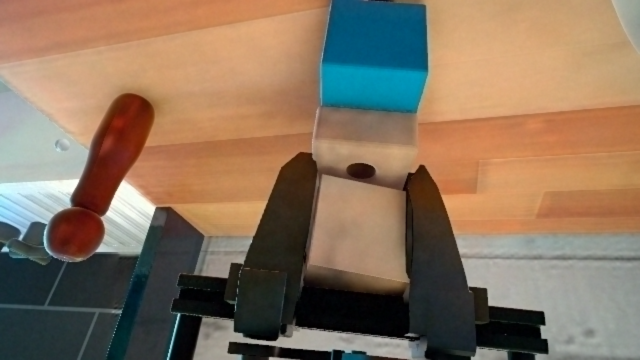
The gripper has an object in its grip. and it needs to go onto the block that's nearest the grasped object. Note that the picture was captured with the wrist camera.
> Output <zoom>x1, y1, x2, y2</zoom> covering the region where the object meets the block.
<zoom>230, 90, 460, 320</zoom>
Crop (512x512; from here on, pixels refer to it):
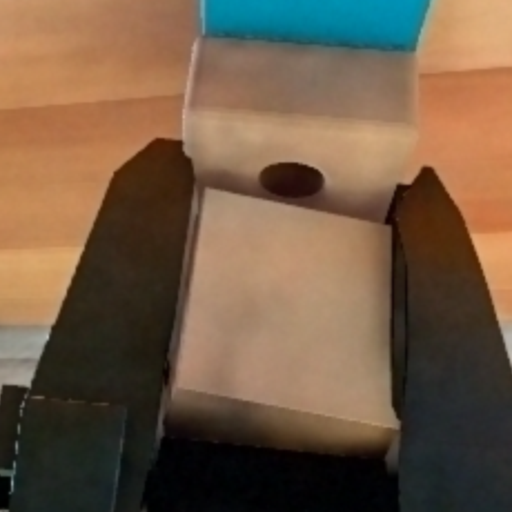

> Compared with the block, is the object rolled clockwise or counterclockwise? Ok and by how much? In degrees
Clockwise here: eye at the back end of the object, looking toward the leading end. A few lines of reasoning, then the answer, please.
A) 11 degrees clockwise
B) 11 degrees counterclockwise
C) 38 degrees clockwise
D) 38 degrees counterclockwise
Across its leading end, its midline runs from (186, 243) to (382, 282)
Matched to the block, that would run from (185, 253) to (387, 273)
So it's rolled about 11° clockwise
Answer: A

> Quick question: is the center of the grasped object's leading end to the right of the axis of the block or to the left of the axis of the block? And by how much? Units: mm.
Left, 0.1 mm

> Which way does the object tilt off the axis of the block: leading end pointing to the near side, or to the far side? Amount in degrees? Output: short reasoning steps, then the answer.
If it were straight, the object would be seen about 62° from end-on
It's seen about 58° from end-on
Its back end leans 62 - 58 = 4° to the near side, so its leading end points to the far side
Answer: Far side, 4 degrees

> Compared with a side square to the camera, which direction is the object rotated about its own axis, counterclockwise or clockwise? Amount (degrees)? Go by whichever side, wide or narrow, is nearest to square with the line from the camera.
Clockwise, 13 degrees

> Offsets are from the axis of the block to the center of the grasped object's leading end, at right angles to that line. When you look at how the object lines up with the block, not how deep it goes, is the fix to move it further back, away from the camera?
No

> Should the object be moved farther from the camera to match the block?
No

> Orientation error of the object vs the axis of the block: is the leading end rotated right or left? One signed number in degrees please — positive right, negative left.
0

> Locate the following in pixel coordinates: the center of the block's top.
(291, 185)

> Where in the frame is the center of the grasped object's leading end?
(285, 263)

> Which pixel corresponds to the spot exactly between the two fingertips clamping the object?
(291, 188)

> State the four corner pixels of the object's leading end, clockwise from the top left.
(205, 186), (419, 230), (351, 326), (171, 290)

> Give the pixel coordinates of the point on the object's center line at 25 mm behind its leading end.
(273, 425)

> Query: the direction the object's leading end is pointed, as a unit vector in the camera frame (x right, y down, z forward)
[0.12, -0.80, 0.58]

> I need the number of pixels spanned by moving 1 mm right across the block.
7.3

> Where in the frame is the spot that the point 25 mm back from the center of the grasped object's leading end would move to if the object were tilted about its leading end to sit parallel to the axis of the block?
(272, 430)

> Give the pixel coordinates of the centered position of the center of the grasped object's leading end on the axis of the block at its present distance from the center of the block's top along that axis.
(289, 222)

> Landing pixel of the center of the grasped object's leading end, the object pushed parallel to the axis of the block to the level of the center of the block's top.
(288, 228)

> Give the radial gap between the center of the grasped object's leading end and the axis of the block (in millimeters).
11.8 mm
